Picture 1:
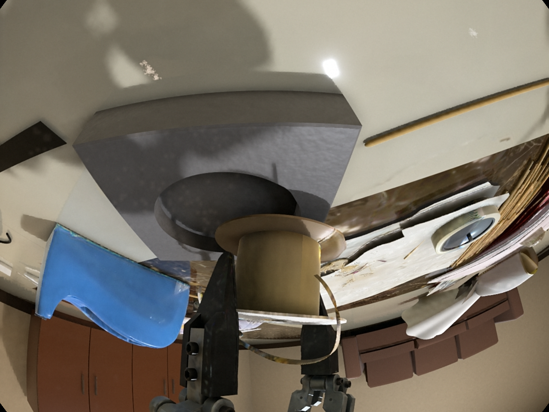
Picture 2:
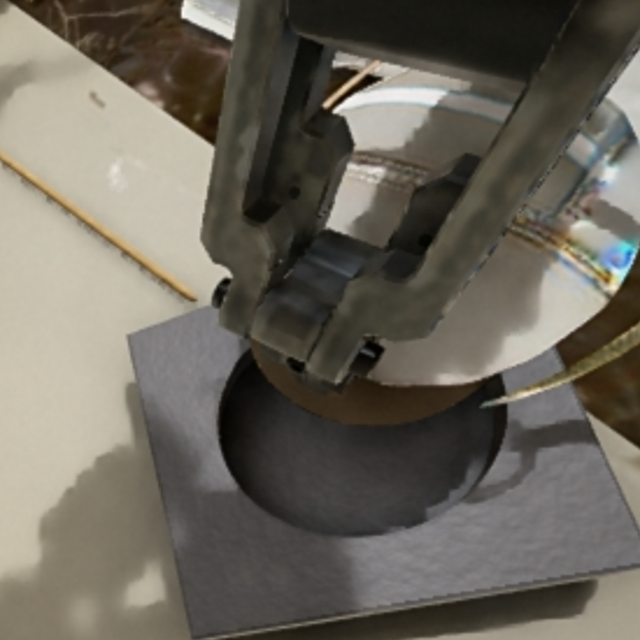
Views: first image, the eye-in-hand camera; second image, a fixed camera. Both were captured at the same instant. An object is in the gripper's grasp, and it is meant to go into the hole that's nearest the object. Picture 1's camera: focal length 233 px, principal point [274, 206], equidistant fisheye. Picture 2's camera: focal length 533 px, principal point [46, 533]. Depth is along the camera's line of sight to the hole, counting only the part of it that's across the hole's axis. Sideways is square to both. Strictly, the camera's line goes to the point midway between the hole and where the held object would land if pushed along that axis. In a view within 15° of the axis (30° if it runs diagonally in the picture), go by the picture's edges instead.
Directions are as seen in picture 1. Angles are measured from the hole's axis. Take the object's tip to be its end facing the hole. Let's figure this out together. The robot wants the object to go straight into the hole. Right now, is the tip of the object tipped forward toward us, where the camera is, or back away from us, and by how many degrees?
Forward toward us, 5 degrees.
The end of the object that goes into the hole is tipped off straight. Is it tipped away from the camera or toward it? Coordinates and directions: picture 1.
toward
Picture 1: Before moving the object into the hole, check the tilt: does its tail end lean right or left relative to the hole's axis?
Left
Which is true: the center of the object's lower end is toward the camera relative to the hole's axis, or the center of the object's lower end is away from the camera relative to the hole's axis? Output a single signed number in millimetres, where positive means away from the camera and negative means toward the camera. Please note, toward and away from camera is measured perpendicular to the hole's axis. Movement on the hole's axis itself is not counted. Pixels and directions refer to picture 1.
14.5
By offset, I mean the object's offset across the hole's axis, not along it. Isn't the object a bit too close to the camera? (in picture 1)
No
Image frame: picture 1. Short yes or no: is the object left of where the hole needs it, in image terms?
No
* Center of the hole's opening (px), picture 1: [227, 223]
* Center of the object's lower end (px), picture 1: [280, 246]
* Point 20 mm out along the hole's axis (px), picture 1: [227, 257]
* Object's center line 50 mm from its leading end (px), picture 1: [273, 333]
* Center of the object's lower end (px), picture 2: [377, 303]
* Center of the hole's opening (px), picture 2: [349, 412]
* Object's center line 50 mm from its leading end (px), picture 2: [453, 194]
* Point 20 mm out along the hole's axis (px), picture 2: [359, 383]
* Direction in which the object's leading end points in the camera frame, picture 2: [0.27, 0.06, 0.96]
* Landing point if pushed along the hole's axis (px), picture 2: [372, 318]
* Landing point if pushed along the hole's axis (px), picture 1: [279, 233]
